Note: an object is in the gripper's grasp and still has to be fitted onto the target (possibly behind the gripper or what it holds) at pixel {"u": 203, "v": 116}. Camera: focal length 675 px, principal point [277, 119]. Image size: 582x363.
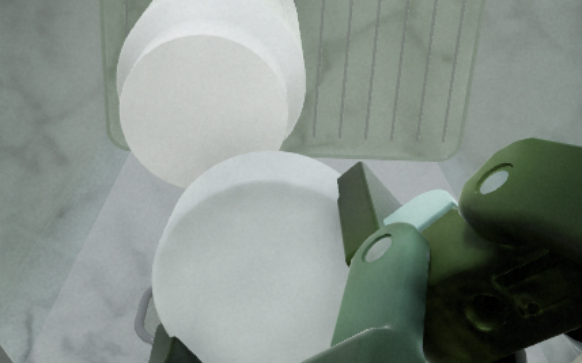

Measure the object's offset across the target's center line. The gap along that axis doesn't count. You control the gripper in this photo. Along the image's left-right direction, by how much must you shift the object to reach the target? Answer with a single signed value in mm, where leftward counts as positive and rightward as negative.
+18.7 mm
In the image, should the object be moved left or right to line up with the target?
Left
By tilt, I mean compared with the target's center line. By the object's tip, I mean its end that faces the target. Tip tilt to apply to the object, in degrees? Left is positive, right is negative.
+3°
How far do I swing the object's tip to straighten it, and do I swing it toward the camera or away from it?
6°, toward the camera
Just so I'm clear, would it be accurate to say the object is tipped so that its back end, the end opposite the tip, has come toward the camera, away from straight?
Yes
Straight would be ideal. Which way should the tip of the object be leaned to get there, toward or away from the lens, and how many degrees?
Toward the lens, 6°
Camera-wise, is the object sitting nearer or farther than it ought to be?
farther
